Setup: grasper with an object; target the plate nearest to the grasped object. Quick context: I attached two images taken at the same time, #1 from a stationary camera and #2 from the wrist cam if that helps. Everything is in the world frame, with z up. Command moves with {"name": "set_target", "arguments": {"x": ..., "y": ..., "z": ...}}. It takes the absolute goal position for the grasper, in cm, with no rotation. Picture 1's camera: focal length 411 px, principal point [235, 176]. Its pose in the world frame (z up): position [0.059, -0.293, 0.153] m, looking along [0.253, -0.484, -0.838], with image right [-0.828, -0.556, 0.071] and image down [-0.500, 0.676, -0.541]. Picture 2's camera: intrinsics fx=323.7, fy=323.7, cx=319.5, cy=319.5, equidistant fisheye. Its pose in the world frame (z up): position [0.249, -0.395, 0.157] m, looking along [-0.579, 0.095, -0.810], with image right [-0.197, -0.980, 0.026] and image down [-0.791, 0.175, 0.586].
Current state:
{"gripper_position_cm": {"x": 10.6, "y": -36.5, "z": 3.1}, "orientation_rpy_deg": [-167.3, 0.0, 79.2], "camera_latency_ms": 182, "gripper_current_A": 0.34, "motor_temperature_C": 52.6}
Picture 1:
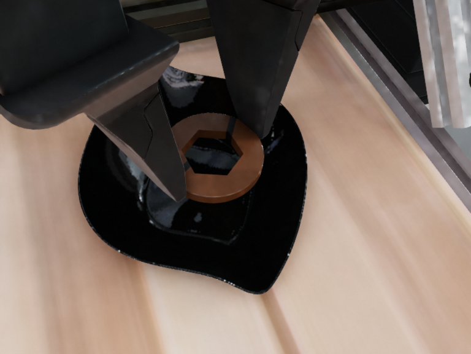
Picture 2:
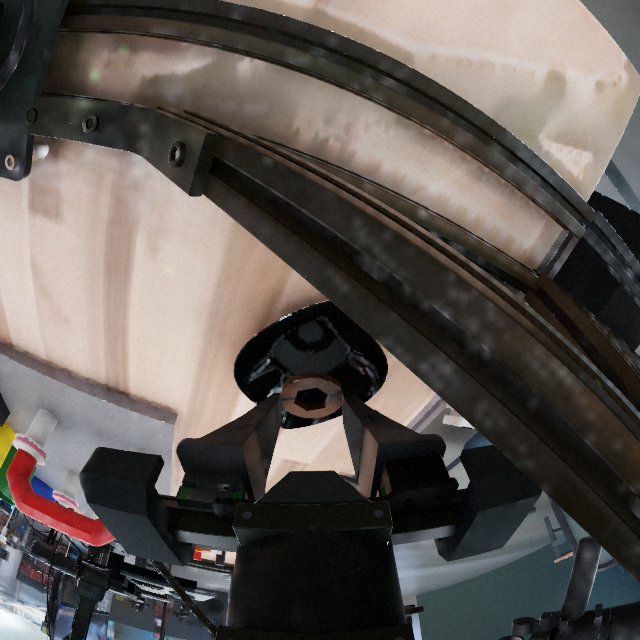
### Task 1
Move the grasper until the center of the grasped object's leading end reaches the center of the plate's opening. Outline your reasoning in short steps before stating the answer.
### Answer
Now at {"x": 10.6, "y": -36.5, "z": 3.1}
Move by {"x": 0.8, "y": -0.1, "z": -0.7}
x: 10.6 + 0.8 = 11.4
y: -36.5 - 0.1 = -36.6
z: 3.1 - 0.7 = 2.4
Answer: {"name": "set_target", "arguments": {"x": 11.4, "y": -36.6, "z": 2.4}}
